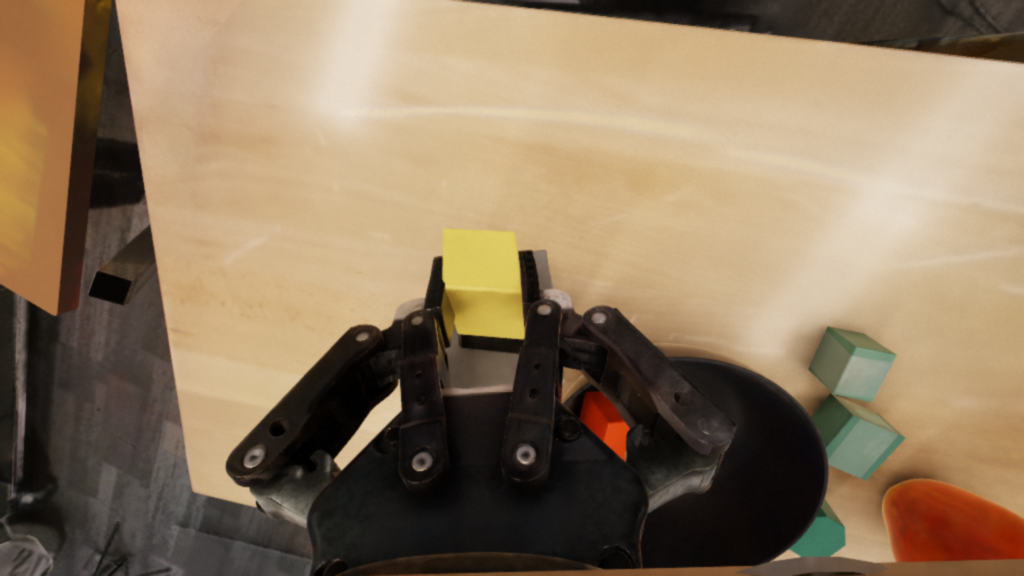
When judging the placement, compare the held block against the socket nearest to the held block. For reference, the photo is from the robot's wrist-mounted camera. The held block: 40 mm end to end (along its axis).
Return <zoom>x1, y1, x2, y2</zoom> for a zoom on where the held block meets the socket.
<zoom>400, 230, 570, 400</zoom>
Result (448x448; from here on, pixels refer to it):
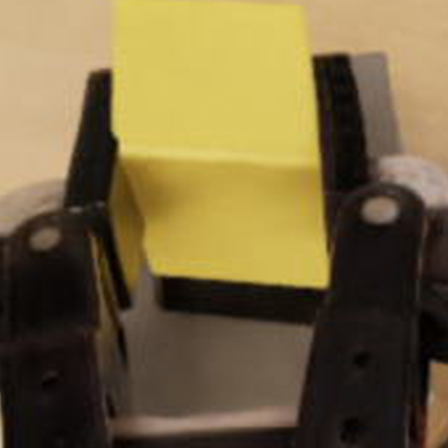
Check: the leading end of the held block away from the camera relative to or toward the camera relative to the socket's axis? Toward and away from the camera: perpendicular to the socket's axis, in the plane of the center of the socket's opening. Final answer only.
Away
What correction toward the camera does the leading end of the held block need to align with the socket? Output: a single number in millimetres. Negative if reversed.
3.4
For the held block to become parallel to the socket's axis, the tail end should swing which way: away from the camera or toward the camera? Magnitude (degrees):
Toward, 10.9 degrees
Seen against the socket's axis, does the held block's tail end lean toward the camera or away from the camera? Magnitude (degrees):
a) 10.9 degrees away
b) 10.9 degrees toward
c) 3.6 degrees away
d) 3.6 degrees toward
a
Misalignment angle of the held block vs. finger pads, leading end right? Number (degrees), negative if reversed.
-0.3
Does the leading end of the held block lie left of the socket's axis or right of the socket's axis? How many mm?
Left, 0.5 mm
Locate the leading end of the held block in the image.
[235, 206]
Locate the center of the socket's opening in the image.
[241, 230]
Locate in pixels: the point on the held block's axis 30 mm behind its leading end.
[218, 110]
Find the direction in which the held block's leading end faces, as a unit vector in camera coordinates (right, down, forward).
[0.05, 0.57, 0.82]
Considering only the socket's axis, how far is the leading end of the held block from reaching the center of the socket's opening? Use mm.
4.2 mm
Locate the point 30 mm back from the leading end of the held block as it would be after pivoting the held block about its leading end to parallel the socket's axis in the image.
[224, 139]
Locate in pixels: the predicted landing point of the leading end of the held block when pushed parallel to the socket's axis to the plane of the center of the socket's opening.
[236, 214]
